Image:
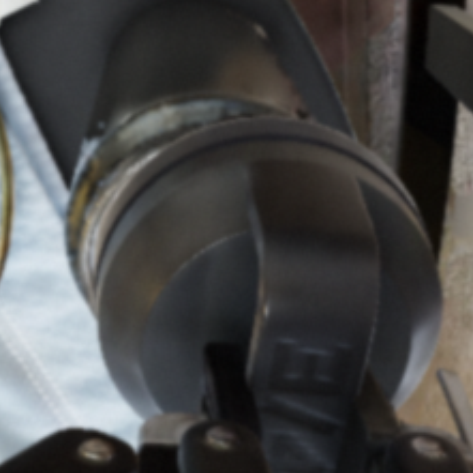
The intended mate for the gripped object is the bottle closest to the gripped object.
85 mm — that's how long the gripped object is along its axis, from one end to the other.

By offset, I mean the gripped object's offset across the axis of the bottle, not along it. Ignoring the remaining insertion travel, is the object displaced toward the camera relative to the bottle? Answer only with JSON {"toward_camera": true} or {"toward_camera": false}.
{"toward_camera": true}
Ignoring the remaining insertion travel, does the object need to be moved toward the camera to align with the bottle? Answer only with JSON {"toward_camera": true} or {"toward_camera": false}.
{"toward_camera": false}
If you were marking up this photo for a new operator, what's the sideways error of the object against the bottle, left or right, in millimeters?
Right, 12 mm
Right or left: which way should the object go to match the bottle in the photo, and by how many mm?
Left, 12 mm
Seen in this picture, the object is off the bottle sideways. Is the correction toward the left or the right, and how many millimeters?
Toward the left, 12 mm
